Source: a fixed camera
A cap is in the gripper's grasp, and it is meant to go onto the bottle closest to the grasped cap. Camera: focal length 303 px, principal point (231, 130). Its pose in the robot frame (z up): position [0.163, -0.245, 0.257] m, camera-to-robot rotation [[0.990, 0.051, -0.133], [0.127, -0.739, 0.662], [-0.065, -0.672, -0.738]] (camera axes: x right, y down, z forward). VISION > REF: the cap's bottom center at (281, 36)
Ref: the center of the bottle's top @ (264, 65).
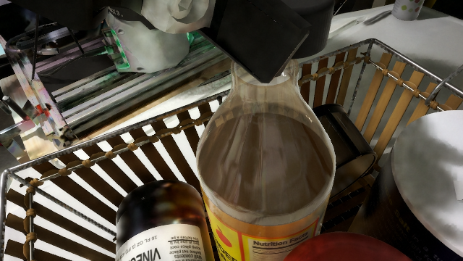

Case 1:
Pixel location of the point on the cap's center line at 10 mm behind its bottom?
(284, 5)
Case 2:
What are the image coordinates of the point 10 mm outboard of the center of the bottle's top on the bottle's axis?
(265, 42)
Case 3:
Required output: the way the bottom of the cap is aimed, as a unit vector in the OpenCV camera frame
[0.00, 0.73, 0.68]
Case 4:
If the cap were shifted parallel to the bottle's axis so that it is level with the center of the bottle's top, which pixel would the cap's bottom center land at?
(278, 73)
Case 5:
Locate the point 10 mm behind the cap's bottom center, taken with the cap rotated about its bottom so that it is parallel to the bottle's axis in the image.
(283, 6)
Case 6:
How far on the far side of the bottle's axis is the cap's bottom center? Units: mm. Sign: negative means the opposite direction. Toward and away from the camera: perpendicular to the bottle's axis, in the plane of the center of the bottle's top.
-4.4
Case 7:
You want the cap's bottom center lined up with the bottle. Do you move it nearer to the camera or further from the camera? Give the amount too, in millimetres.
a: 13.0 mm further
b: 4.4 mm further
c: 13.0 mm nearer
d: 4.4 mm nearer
b
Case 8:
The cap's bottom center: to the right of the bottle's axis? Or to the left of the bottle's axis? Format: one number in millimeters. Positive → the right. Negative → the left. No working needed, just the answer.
5.2
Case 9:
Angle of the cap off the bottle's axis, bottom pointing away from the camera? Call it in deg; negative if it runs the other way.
-5
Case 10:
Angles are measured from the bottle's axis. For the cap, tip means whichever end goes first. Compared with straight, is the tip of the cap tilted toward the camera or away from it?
The tip is tilted 5° toward the camera.
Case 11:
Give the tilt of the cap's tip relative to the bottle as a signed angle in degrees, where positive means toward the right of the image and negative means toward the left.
-3°
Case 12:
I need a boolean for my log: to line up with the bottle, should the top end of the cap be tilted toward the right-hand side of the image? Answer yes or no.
no
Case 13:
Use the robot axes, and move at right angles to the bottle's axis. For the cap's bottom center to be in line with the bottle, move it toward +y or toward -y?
+y
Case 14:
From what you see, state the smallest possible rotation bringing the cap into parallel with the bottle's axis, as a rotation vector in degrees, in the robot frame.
[5, -3, 0]
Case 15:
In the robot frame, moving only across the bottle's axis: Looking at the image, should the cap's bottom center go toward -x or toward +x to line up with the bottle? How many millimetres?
5.3 mm -x
